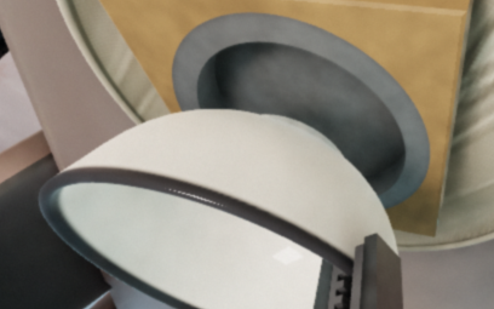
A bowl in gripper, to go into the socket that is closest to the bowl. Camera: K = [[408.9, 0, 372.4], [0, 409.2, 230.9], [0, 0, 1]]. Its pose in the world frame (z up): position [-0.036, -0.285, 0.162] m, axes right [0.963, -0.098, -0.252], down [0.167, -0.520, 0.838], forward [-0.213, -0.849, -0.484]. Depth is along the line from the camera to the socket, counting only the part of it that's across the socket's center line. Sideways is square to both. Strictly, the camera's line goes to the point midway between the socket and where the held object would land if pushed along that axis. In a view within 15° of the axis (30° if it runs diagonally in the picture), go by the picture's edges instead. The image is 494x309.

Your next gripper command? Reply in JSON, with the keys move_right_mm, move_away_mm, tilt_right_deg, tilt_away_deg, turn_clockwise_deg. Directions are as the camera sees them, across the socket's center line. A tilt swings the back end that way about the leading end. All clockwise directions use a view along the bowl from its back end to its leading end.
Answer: {"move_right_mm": -0.2, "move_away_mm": -13.0, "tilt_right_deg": 0, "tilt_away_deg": 1, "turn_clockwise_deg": 0}
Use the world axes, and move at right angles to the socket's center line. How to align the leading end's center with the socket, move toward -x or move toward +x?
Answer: +x
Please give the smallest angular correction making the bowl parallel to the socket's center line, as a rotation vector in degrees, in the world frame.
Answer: [1, 0, 0]
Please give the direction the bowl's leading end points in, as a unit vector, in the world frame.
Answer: [0.00, -0.02, -1.00]
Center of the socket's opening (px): (301, 138)
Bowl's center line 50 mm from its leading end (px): (241, 268)
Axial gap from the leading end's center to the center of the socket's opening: 1.4 mm
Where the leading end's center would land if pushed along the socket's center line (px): (293, 157)
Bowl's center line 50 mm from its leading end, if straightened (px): (242, 269)
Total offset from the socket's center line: 13.0 mm
